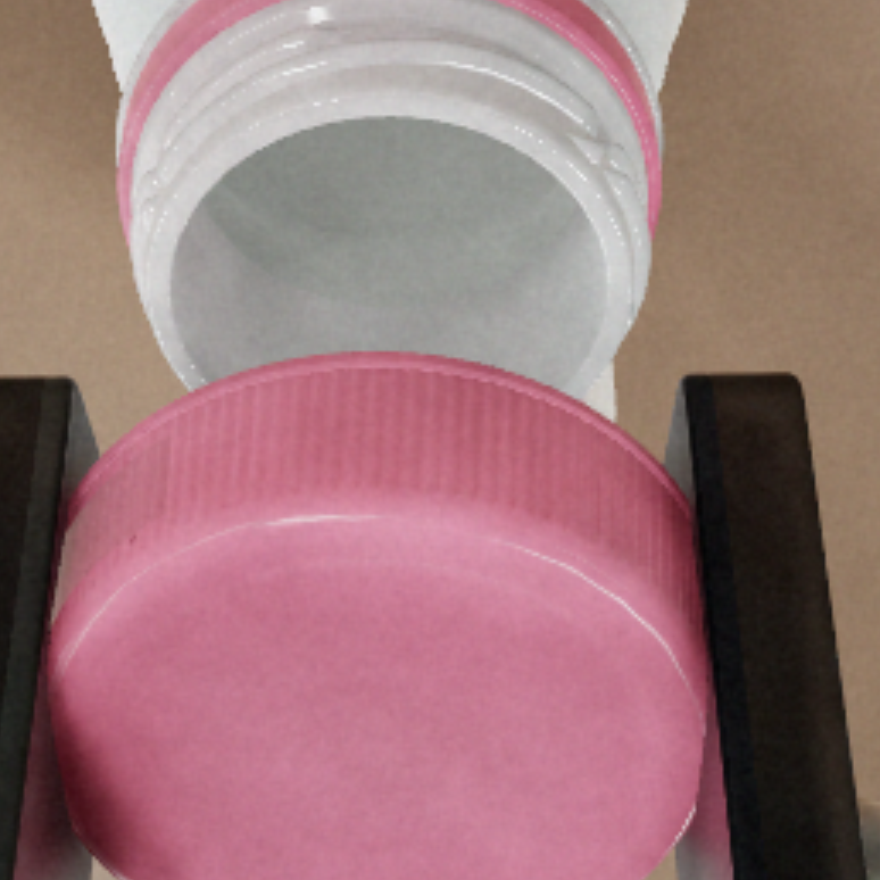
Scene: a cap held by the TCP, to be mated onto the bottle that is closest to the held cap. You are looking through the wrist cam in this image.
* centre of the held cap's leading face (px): [379, 620]
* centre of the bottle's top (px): [389, 301]
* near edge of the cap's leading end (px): [381, 348]
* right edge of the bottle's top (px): [637, 302]
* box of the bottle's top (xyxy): [141, 90, 635, 478]
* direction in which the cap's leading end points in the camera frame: [0.01, -0.61, 0.79]
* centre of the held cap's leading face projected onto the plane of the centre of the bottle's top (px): [382, 339]
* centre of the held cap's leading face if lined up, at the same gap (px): [388, 581]
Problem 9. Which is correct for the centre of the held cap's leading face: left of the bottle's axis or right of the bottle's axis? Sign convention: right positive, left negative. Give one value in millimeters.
-0.5
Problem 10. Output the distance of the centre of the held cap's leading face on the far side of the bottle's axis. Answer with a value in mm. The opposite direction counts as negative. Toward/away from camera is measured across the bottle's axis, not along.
3.5
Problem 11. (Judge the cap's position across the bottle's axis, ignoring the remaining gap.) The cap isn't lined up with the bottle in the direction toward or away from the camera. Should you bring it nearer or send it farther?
Nearer
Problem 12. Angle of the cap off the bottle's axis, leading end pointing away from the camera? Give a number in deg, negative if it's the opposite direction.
4.6
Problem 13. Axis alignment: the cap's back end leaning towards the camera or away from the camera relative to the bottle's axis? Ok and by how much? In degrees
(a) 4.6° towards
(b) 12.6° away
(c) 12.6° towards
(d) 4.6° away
a
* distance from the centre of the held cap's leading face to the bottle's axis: 3.6 mm
